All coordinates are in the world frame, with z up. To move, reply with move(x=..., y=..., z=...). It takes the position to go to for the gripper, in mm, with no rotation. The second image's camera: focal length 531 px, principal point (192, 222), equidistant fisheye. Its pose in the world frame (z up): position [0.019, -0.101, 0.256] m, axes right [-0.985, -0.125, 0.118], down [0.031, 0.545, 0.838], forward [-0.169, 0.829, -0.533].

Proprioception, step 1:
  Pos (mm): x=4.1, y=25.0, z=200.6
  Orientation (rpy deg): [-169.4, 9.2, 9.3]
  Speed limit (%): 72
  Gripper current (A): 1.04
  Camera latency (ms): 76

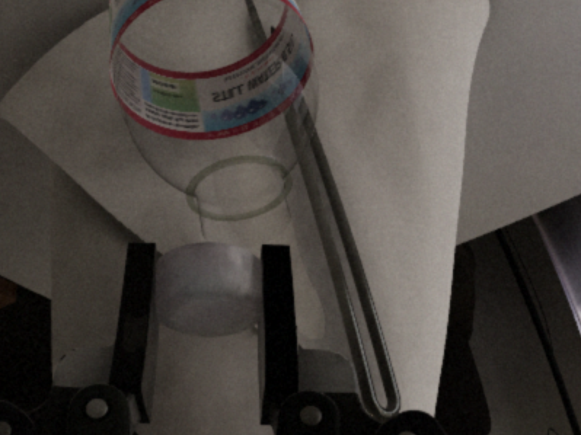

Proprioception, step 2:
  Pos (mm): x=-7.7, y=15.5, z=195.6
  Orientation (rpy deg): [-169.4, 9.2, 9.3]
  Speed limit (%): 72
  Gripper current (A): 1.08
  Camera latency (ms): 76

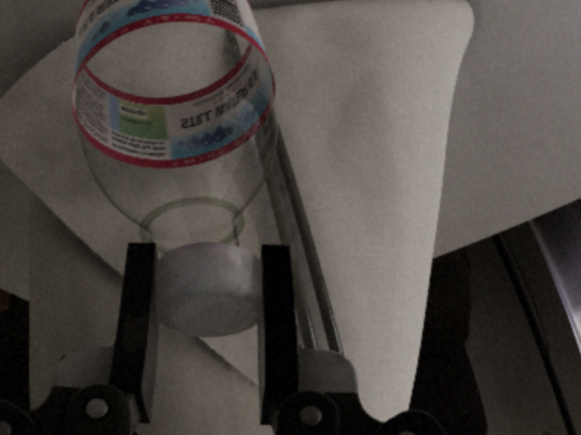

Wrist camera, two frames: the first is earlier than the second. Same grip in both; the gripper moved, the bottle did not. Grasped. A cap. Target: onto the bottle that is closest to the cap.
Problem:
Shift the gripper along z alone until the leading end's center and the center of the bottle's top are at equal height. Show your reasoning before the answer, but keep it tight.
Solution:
Now at x=-7.7, y=15.5, z=195.6
Move by x=0.0, y=0.0, z=-2.6
x: -7.7 + 0.0 = -7.7
y: 15.5 + 0.0 = 15.5
z: 195.6 - 2.6 = 193.0
Answer: move(x=-7.7, y=15.5, z=193.0)

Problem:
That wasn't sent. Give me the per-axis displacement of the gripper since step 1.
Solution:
x=-11.8, y=-9.5, z=-5.0
